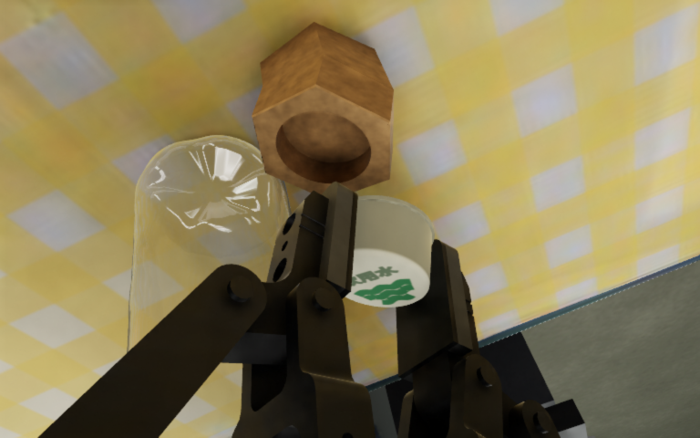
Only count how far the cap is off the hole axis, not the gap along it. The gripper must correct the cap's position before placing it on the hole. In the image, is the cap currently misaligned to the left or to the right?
To the right
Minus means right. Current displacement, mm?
-22.4 mm
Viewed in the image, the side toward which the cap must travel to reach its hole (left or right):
Left
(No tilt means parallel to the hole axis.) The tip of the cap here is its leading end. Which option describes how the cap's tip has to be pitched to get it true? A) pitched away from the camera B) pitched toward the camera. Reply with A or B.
A
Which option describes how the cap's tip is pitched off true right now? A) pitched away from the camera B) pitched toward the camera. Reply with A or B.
B
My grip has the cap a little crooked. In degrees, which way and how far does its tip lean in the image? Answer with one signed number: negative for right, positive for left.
-2°
